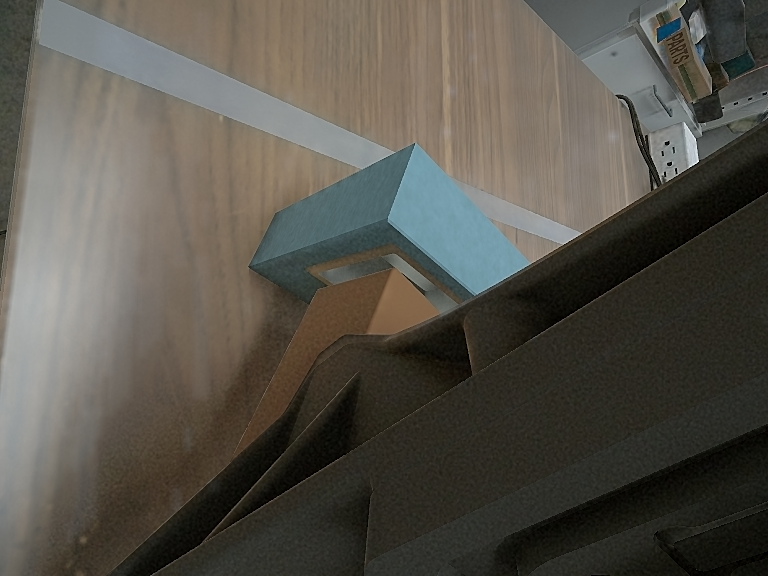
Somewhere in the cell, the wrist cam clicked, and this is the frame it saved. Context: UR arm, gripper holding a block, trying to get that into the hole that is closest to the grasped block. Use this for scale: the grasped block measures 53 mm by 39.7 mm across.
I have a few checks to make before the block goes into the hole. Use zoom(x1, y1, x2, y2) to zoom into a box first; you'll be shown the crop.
zoom(250, 140, 550, 440)
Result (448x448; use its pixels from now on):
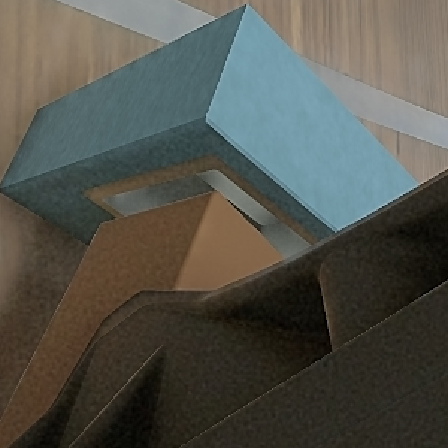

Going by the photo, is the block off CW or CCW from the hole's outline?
It's off 2° CW.

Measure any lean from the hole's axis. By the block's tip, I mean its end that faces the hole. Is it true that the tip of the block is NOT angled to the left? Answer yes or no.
yes

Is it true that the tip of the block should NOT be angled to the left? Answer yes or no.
no

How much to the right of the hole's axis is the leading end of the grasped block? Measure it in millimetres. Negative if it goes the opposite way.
0

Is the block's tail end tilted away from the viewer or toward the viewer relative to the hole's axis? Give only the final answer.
toward

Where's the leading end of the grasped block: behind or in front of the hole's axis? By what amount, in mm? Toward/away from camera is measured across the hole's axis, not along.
in front, 6 mm

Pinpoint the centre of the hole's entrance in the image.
(231, 243)

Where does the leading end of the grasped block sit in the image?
(224, 270)

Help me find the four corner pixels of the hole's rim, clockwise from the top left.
(99, 198), (216, 168), (364, 288), (241, 294)

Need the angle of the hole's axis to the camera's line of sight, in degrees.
67°

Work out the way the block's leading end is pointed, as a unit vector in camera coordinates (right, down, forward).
[0.32, -0.78, 0.54]

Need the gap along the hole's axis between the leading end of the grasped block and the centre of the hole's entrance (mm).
10 mm

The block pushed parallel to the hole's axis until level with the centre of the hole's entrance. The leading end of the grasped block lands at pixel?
(235, 235)

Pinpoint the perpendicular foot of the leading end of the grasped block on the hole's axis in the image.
(220, 277)
